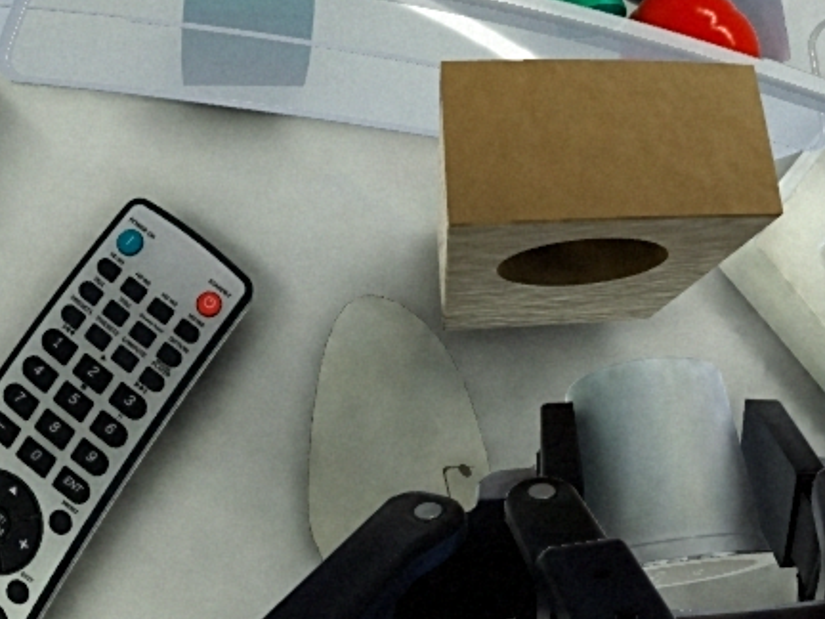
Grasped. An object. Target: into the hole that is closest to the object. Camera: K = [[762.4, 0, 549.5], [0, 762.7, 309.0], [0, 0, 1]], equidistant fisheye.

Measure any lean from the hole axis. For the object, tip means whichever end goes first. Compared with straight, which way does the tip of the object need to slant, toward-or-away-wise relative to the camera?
Toward the camera

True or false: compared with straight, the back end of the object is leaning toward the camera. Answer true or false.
true
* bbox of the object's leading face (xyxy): [564, 354, 720, 413]
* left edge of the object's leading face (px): [565, 396]

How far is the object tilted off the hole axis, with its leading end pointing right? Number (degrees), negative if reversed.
-2

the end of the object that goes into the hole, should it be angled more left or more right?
right

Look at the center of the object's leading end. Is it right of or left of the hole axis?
right

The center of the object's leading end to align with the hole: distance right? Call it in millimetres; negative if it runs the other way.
-11.3
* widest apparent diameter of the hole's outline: 173 px
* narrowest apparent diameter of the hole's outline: 45 px
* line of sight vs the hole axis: 75 degrees

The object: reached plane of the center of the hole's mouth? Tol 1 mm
no

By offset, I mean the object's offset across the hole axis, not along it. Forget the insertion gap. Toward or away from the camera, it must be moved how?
Away from the camera

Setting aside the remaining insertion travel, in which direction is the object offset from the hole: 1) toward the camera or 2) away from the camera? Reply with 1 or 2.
1
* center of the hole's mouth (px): [582, 264]
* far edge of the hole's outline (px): [587, 284]
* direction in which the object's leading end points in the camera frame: [-0.09, -0.89, 0.45]
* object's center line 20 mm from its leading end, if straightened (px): [651, 471]
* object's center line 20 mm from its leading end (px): [654, 468]
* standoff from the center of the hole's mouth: 31.9 mm
